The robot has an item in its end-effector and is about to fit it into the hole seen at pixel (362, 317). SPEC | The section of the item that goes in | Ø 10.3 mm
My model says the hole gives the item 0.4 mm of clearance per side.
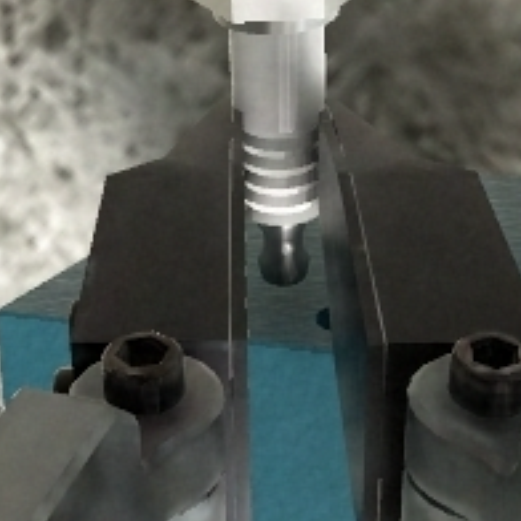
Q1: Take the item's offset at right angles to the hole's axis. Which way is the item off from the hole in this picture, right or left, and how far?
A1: Left, 9.1 mm
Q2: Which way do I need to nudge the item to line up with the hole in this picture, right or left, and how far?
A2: Right, 9.1 mm
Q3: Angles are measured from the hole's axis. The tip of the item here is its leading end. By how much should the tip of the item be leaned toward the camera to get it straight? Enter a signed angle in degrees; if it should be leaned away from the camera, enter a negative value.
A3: 15.3°
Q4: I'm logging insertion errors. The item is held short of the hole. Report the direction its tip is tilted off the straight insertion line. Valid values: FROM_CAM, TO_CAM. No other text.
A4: FROM_CAM
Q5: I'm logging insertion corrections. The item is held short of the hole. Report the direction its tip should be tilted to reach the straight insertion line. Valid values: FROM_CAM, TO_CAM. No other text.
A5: TO_CAM
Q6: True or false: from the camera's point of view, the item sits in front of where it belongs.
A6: False
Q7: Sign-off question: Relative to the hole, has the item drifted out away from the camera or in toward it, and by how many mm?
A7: Out away from the camera, 7.3 mm
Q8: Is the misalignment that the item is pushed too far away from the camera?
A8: Yes
